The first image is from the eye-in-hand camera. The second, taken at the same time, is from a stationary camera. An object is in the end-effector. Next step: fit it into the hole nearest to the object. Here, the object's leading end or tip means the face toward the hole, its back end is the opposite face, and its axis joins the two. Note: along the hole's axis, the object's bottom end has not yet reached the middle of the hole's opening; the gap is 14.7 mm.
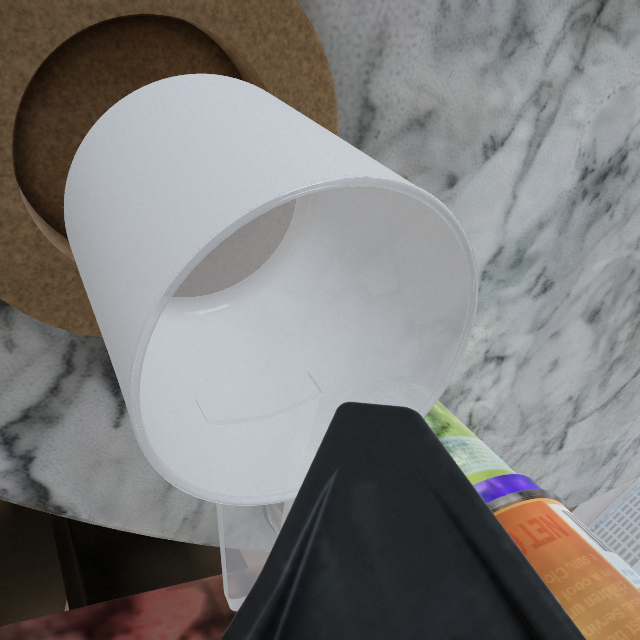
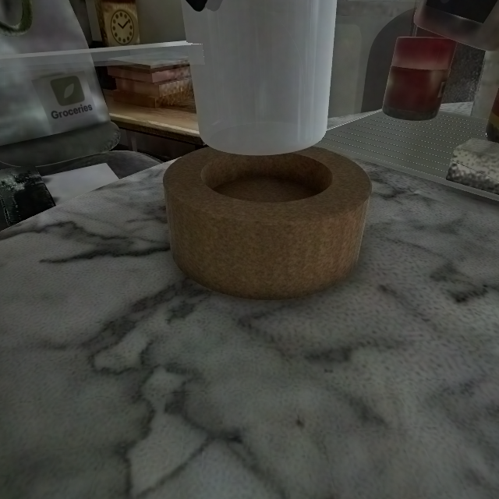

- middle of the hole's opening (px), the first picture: (161, 163)
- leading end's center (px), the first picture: (198, 203)
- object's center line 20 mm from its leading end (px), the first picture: (239, 256)
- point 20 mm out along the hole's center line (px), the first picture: (197, 200)
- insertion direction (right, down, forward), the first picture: [-0.49, -0.49, 0.72]
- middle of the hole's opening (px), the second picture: (266, 172)
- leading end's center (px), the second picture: (262, 137)
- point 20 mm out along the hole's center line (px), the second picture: (269, 119)
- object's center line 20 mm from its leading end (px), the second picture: (261, 76)
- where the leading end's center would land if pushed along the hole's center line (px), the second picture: (261, 175)
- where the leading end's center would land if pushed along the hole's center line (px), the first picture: (173, 177)
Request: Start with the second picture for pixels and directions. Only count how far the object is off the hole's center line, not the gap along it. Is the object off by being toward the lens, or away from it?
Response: Toward the lens, 2.9 mm.
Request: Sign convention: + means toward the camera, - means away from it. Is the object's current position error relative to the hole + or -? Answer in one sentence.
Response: The error is +.
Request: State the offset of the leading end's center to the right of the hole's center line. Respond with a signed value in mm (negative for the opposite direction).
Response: -2.0
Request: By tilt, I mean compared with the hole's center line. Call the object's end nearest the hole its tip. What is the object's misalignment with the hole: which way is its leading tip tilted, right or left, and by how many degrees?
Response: Right, 3.1 degrees
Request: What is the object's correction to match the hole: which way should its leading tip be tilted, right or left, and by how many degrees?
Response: Left, 3.1 degrees
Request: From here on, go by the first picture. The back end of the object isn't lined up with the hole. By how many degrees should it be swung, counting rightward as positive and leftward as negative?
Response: +2.0°
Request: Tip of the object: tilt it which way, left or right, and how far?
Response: 2.0° to the left
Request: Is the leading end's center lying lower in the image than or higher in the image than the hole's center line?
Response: lower
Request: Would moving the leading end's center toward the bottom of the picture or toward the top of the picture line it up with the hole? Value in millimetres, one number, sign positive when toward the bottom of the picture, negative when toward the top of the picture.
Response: -3.1
